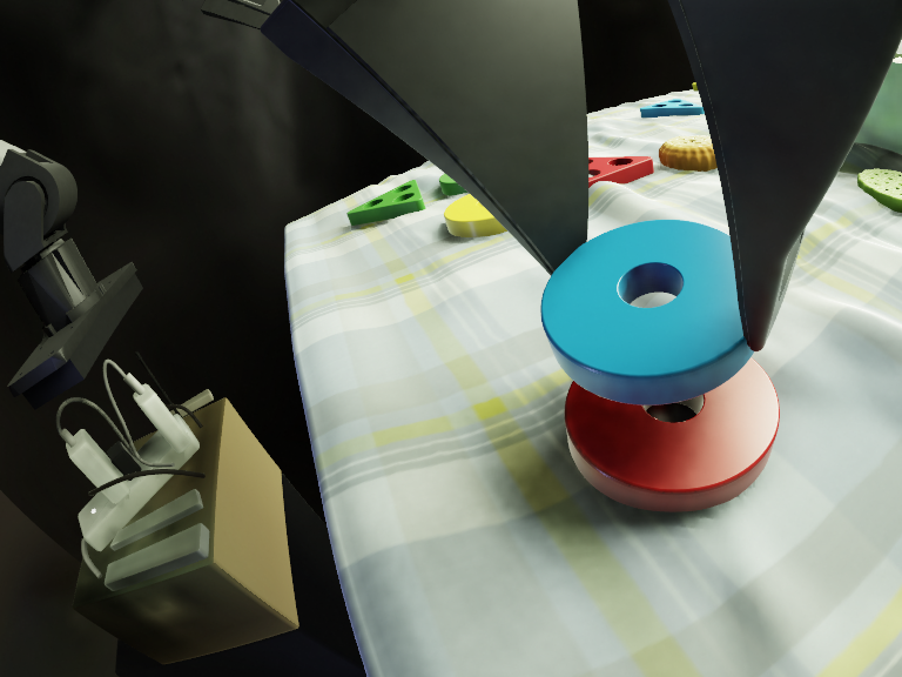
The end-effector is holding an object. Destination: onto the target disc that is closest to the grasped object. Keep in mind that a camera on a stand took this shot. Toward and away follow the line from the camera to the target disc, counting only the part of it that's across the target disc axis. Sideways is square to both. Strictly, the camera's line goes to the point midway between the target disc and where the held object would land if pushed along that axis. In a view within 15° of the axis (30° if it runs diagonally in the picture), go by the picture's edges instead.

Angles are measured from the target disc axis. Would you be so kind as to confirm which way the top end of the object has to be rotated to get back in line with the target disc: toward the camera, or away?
Away
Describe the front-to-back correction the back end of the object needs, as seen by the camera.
Leaning away from the camera
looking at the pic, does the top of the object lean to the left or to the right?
left
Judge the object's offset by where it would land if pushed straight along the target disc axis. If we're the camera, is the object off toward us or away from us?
away from us
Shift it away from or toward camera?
Toward
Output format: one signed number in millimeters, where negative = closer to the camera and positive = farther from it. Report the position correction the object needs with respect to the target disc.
-11.2
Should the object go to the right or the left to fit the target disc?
It should go to the right.
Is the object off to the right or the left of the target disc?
It's off to the left.
